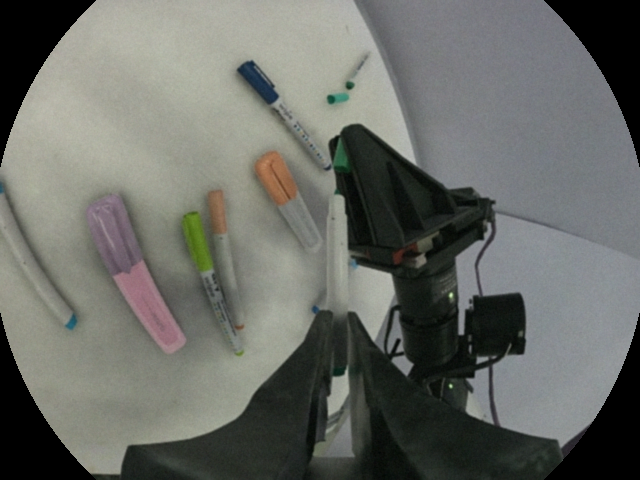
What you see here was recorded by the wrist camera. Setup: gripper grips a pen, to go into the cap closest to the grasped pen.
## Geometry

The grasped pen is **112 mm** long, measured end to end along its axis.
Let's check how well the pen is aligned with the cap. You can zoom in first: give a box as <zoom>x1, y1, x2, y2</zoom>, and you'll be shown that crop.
<zoom>280, 130, 380, 230</zoom>
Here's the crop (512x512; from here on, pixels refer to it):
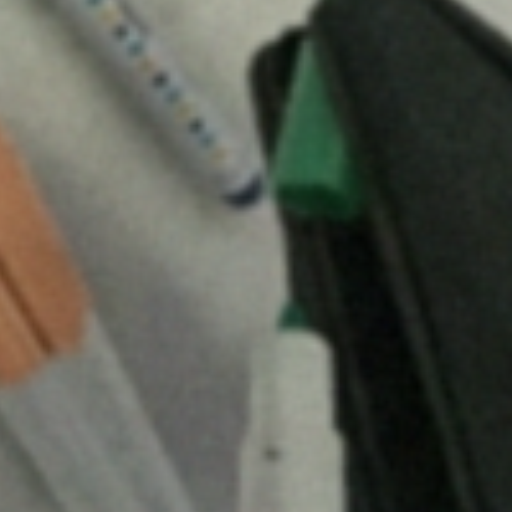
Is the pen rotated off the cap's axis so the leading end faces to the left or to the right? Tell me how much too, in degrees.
left, 13°
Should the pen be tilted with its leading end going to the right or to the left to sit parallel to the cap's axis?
right
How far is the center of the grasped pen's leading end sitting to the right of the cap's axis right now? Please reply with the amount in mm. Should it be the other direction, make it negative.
0
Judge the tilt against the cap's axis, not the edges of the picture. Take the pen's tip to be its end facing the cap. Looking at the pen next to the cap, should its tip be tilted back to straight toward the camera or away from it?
Its tip should be tilted back toward the camera.
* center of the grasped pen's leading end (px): [290, 302]
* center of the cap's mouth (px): [312, 199]
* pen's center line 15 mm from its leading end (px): [292, 411]
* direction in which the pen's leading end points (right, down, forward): [0.01, -0.96, 0.28]
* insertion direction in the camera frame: [0.24, -0.97, 0.05]
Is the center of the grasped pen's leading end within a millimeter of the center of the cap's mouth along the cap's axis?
no
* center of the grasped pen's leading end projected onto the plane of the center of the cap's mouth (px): [314, 204]
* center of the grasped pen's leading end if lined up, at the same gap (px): [288, 298]
